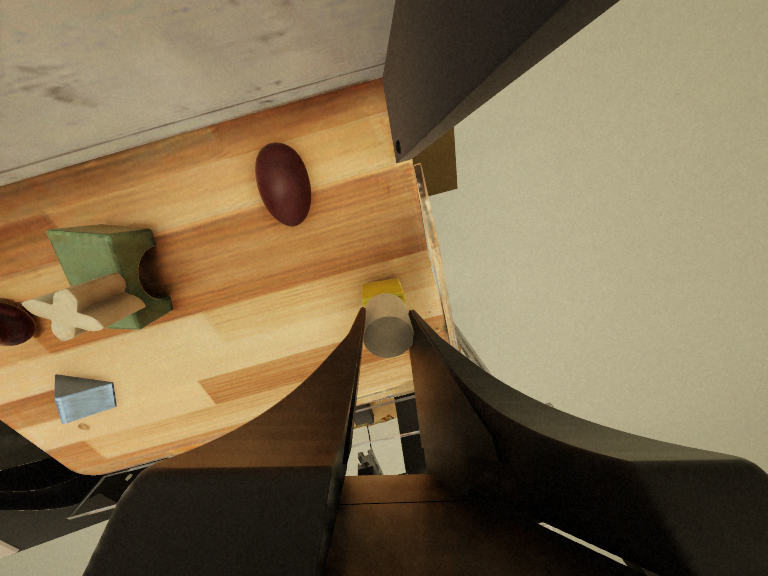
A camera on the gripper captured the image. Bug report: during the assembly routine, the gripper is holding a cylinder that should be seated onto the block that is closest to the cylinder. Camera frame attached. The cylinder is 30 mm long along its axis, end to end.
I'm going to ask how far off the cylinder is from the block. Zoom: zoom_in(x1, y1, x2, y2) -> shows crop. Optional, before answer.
zoom_in(330, 260, 430, 360)
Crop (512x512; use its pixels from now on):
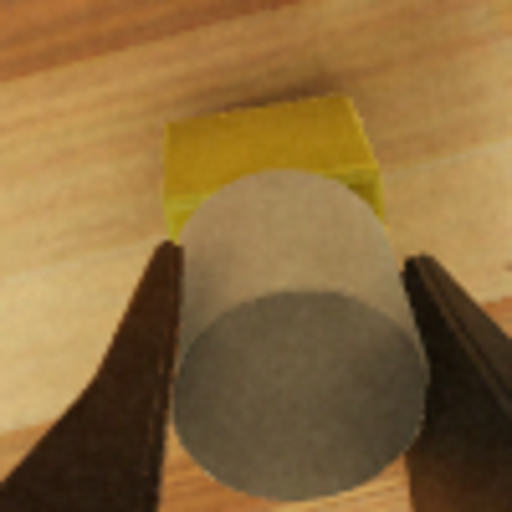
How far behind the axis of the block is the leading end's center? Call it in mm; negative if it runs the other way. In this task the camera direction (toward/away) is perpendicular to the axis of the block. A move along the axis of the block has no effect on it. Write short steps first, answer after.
Leading end at [281, 266], block at [285, 277]
Gap along the axis ≈ 2.4 mm
Pushed straight on, it lands at [280, 257]
Its miss has a component of 20.6 px toward the viewer
Scale that way ≈ 6.51 px/mm
Offset = 20.6 / 6.51 = 3.2 mm
Answer: -3.2
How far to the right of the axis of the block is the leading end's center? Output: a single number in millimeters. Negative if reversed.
-0.2
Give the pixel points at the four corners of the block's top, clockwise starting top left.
[159, 205], [378, 165], [402, 345], [198, 382]
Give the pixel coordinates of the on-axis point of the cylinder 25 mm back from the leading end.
[296, 375]
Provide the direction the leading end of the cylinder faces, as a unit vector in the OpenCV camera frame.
[-0.06, -0.39, 0.92]
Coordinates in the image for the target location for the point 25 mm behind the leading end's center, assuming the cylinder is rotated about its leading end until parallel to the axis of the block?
[302, 372]
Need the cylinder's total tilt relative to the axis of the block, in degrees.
2°
